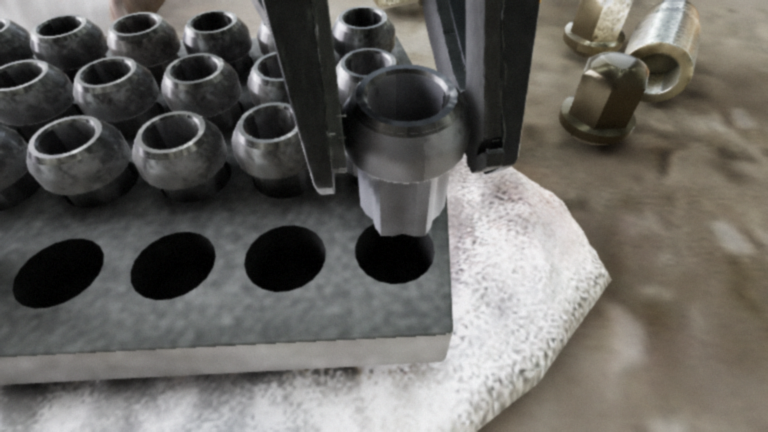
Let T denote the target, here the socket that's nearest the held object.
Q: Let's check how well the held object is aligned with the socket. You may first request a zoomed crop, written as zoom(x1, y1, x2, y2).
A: zoom(260, 30, 590, 360)
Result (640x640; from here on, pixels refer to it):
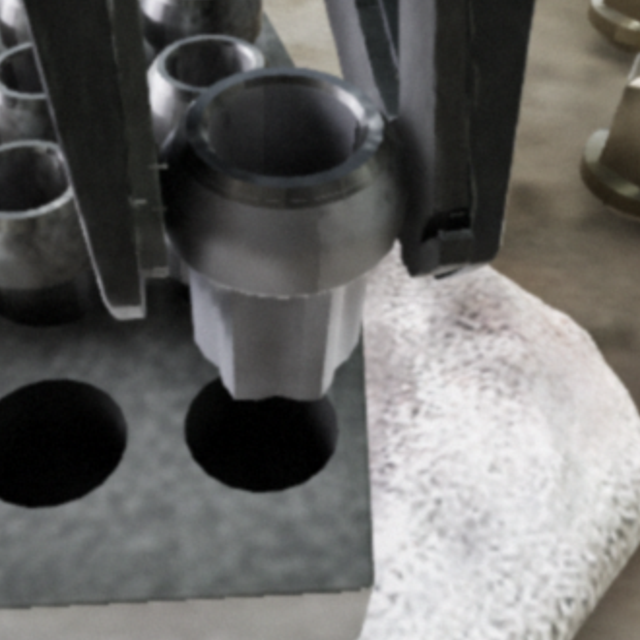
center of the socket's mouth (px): (261, 426)
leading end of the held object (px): (276, 344)
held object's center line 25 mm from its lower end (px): (283, 155)
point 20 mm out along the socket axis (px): (262, 312)
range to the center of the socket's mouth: 10.1 cm
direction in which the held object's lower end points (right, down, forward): [0.01, 0.62, 0.79]
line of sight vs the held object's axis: 39°
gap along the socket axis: 14 mm
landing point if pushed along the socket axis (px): (274, 420)
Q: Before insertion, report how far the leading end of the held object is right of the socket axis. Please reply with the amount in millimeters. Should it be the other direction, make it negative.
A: 2
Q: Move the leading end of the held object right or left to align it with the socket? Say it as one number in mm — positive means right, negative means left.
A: -2
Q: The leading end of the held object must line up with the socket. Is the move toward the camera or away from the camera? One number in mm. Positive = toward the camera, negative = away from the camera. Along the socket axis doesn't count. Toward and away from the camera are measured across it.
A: 1
